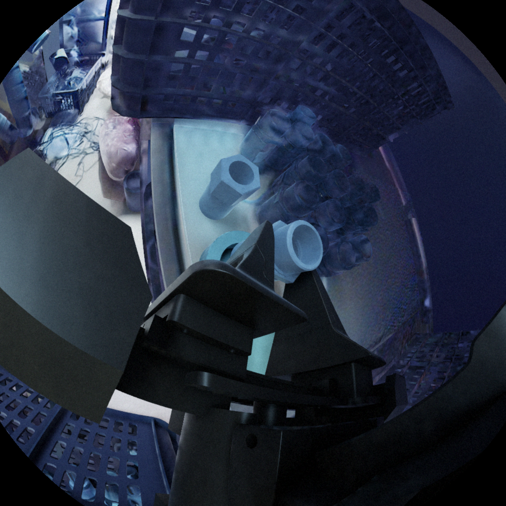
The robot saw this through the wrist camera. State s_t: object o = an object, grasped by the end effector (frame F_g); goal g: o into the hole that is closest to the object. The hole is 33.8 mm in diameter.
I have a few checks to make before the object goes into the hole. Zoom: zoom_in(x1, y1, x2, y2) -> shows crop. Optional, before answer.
zoom_in(190, 190, 330, 330)
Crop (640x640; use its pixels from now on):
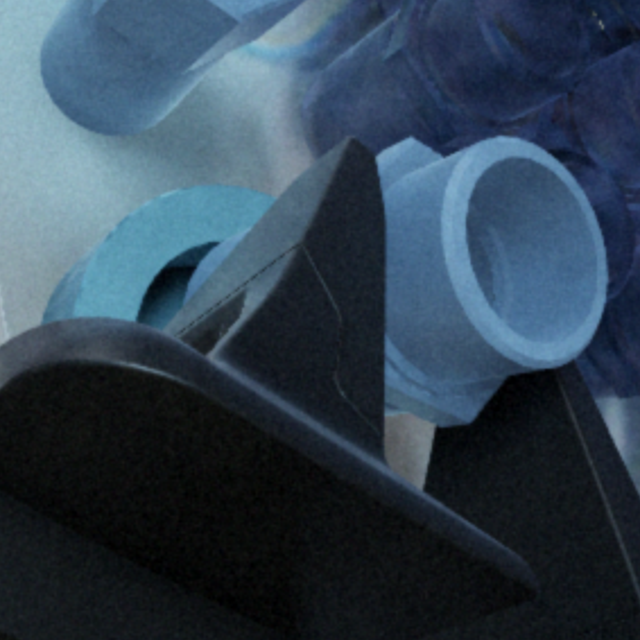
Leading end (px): (270, 330)
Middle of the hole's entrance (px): (237, 345)
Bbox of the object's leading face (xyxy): [179, 232, 351, 431]
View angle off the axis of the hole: 26.1°
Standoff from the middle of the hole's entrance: 5.5 mm
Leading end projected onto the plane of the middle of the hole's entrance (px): (254, 336)
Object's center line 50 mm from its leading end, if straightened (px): (472, 255)
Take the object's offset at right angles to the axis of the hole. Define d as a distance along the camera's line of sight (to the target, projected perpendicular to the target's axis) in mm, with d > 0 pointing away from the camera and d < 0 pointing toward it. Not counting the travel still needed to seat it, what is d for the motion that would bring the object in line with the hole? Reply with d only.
-3.5
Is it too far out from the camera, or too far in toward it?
Too far out from the camera, 3.5 mm.
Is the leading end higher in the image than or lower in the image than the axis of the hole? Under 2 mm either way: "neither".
neither
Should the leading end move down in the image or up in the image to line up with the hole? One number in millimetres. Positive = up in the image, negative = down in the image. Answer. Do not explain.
-0.5
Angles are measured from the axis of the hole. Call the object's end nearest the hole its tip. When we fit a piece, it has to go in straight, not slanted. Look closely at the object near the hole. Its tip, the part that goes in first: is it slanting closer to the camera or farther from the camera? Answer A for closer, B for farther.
A
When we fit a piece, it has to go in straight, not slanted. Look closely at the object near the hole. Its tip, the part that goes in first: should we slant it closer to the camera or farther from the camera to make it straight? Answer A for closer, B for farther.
B
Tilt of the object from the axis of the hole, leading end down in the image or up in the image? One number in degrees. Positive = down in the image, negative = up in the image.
-1.8
